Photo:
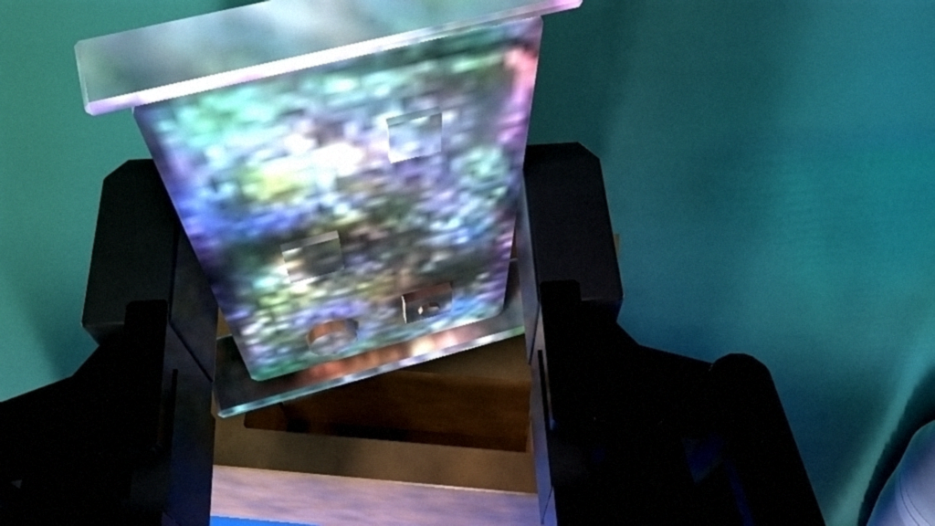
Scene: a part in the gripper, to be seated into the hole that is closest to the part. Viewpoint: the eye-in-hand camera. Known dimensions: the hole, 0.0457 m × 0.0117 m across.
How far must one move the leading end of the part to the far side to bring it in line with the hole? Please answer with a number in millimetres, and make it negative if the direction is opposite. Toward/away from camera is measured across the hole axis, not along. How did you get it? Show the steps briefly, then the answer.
Leading end at (376, 337), hole at (392, 404)
Gap along the axis ≈ 24.6 mm
Pushed straight in, it lands at (388, 395)
Its miss has a component of 9.7 px to the far side
Scale that way ≈ 6.0 px/mm
Offset = 9.7 / 6.0 = 1.6 mm
Answer: -1.6
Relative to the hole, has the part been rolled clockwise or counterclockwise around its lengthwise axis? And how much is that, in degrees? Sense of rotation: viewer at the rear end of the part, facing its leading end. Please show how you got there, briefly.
Across its leading end, its midline runs from (212, 382) to (531, 294)
Matched to the hole, that would run from (213, 322) to (540, 352)
So it's rolled about 23° counterclockwise
Answer: counterclockwise, 23 degrees
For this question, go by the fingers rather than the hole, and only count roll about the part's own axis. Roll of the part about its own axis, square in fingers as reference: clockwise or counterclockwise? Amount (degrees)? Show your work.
Across its leading end, its midline runs from (212, 382) to (531, 294)
Square in the fingers, that would run from (209, 344) to (540, 329)
So it's rolled about 14° counterclockwise
Answer: counterclockwise, 14 degrees
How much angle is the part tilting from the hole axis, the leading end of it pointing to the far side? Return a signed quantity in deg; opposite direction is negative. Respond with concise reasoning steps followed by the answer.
If it were straight, the part would be seen about 23° from end-on
It's seen about 24° from end-on
Its rear end leans 24 - 23 = 1° to the far side, so its leading end points to the near side
Answer: -1
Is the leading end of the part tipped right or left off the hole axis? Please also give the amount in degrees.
left, 2 degrees
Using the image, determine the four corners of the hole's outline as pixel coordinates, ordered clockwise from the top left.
(256, 358), (538, 382), (534, 453), (242, 427)
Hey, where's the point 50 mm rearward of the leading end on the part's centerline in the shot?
(347, 116)
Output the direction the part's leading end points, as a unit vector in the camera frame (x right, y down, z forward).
[-0.03, 0.47, 0.88]
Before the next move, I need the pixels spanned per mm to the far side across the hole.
6.0
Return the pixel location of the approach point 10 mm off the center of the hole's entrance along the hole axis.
(387, 383)
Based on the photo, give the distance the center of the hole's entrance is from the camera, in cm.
15.7 cm
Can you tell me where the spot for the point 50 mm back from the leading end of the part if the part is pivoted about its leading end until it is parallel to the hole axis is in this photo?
(333, 129)
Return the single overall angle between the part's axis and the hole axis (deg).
2 degrees
